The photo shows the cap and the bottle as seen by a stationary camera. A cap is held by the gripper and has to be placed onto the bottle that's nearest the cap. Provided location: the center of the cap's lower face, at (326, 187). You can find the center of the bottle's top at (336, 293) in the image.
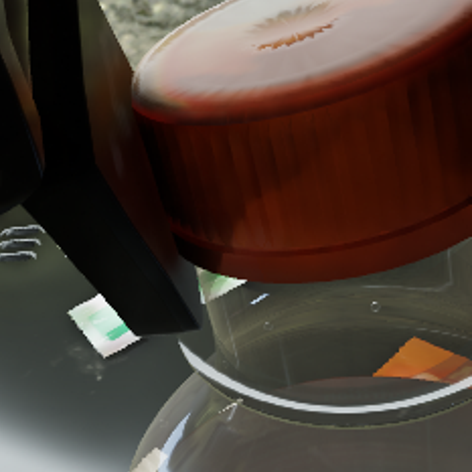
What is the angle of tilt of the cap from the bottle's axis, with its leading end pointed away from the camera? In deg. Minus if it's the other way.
-9
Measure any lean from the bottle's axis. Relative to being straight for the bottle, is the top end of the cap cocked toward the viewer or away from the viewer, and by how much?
Away from the viewer, 9°
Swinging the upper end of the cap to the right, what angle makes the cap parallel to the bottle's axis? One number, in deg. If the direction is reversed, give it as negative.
2
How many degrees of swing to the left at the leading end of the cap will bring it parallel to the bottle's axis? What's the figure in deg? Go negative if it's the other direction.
2
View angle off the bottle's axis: 43 degrees
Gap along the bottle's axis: 14.8 mm
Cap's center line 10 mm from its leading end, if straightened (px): (313, 103)
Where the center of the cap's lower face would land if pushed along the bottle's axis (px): (342, 292)
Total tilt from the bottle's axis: 9 degrees
